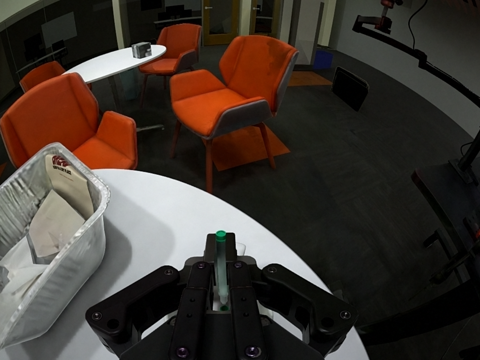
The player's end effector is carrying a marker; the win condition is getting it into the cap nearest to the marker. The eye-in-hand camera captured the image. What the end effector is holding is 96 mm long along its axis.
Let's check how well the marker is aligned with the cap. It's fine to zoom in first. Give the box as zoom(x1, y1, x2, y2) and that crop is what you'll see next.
zoom(170, 250, 270, 350)
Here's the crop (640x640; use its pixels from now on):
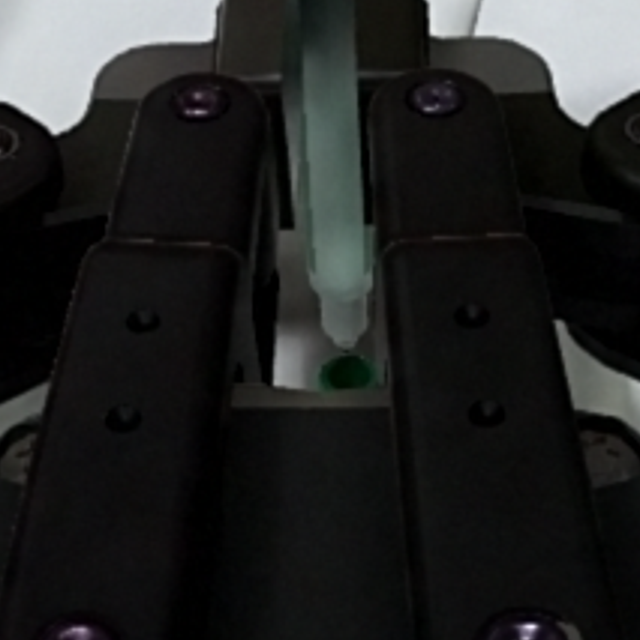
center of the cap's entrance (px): [349, 375]
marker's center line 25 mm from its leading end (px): [341, 263]
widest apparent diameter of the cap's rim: 44 px
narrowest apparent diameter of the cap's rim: 32 px
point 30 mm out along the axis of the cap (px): [343, 251]
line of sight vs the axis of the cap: 40.4°
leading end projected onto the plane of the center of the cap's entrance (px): [347, 366]
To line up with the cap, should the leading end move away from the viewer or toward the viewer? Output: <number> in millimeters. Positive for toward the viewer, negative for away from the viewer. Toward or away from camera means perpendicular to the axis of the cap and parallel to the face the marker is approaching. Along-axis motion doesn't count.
+2.2
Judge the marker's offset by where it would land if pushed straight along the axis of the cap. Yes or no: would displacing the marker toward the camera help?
Yes
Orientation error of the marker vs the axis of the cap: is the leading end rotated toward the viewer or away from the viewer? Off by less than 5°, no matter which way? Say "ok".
away
